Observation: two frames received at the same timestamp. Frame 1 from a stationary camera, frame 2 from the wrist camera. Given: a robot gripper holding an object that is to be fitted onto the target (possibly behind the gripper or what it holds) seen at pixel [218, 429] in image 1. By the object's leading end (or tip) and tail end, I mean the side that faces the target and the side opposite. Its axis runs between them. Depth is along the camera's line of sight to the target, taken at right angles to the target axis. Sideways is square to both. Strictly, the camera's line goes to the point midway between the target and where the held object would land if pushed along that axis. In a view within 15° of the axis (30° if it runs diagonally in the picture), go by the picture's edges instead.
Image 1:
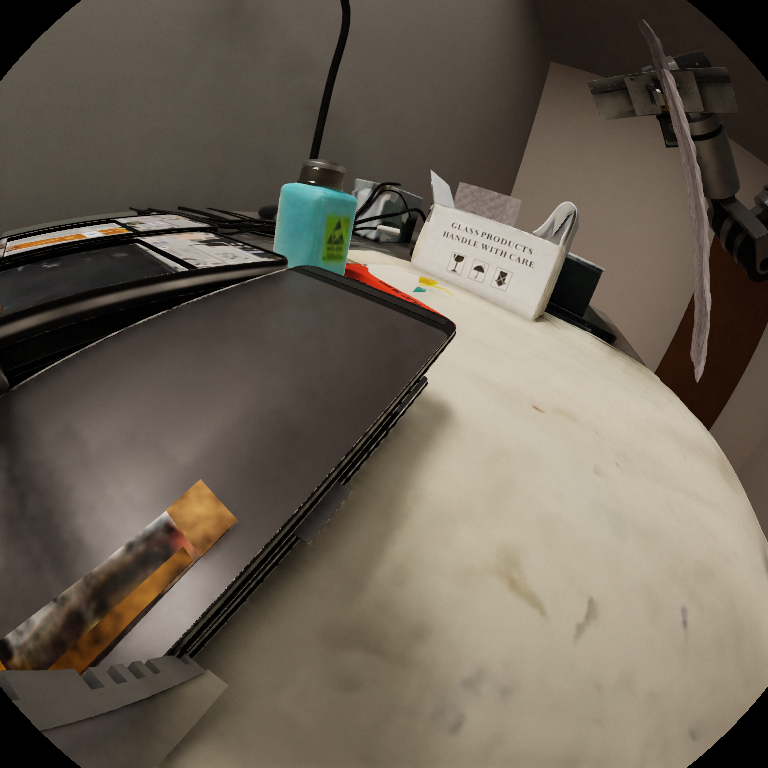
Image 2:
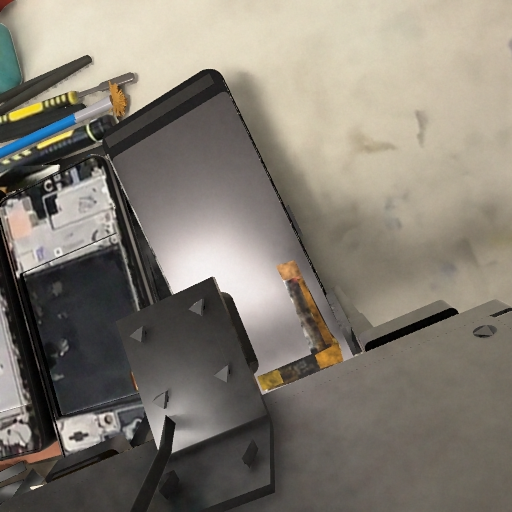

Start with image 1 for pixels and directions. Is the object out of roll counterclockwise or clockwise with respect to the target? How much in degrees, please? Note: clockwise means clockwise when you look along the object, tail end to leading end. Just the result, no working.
Clockwise, 1°
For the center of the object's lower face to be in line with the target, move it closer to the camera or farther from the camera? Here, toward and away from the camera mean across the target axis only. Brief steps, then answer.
Image 1: leading end at [215, 384], target at [218, 429]
Image 2: leading end at [222, 244], target at [236, 245]
Let g be the gap along the axis, d the offset away from image 1's camera, and s the offset to the right in image 1
s ≈ -0.5 mm
In image 1 it looks 10.3 mm out along the axis: 0.75 g + 0.66 d = 10.3
In image 2 it looks 6.7 mm out along the axis: 0.31 g + 0.94 d - 0.13 s = 6.7
Solving: g = 10.6 mm, d = 3.6 mm
Answer: Closer
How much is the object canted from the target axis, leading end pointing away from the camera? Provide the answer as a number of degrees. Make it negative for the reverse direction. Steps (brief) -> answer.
If it were straight, the object would be seen about 56° from end-on
It's seen about 52° from end-on
Its tail end leans 56 - 52 = 4° closer to the camera, so its leading end points farther from the camera
Answer: 4
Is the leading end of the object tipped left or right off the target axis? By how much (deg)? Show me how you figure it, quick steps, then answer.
Leading end at [215, 384]
10 mm back along its center line: [212, 346]
If it were straight, that would be at [215, 344]
The difference has a component of 3.2 px left
At about 4.56 px/mm, that's 3.2 / 4.56 = 0.7 mm
Its tail end leans asin(0.7 / 10) = 4° that way, so its leading end points right
Answer: Right, 4°
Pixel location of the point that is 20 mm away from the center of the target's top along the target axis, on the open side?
[217, 355]
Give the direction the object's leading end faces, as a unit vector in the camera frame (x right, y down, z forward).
[-0.22, 0.79, 0.58]
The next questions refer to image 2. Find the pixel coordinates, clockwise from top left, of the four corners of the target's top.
[133, 159], [236, 95], [358, 348], [235, 397]
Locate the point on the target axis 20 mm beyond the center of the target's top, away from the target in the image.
[223, 244]
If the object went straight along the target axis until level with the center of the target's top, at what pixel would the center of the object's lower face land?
[229, 245]
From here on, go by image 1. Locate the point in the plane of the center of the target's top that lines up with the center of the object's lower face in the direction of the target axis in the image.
[216, 420]
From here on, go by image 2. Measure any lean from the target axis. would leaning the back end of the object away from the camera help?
yes
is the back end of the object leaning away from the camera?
no
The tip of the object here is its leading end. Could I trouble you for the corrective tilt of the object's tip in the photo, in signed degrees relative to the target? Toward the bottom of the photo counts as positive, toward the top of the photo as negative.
+5°
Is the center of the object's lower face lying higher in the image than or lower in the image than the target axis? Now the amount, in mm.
0.0 mm
